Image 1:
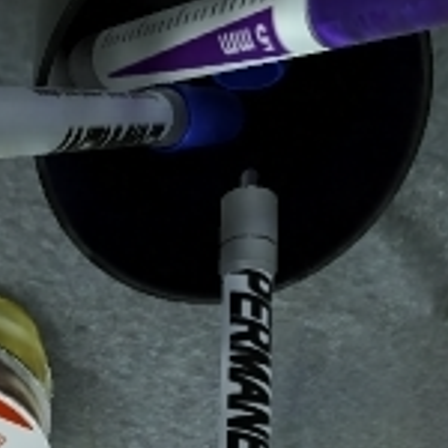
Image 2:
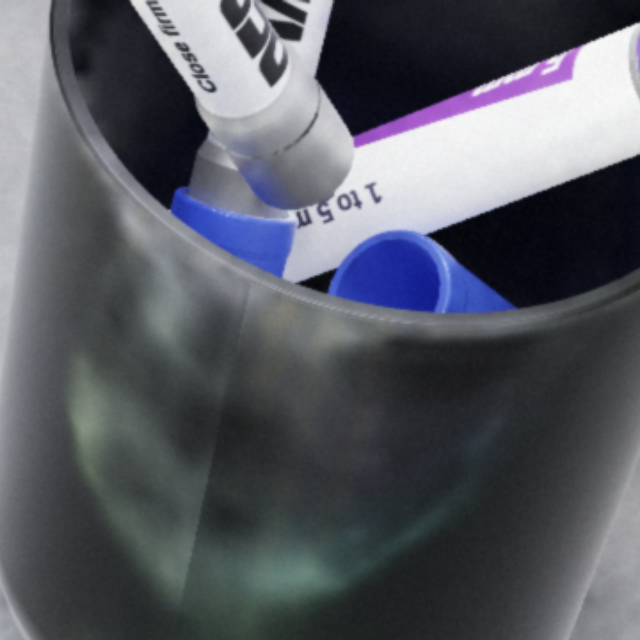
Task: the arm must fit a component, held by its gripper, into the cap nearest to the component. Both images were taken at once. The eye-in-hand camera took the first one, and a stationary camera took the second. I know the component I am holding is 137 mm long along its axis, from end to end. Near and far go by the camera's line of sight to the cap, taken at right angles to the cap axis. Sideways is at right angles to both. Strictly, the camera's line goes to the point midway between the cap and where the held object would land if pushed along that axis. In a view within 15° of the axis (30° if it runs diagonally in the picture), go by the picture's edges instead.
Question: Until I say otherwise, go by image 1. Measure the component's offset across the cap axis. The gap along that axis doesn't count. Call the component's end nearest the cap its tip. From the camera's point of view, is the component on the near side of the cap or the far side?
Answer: The near side.
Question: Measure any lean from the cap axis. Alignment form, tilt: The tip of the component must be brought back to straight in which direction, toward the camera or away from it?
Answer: The tip must be brought back 12° toward the camera.
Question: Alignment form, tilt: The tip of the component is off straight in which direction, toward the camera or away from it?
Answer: The tip is off straight by 12° away from the camera.
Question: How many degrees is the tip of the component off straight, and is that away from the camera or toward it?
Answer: 12°, away from the camera
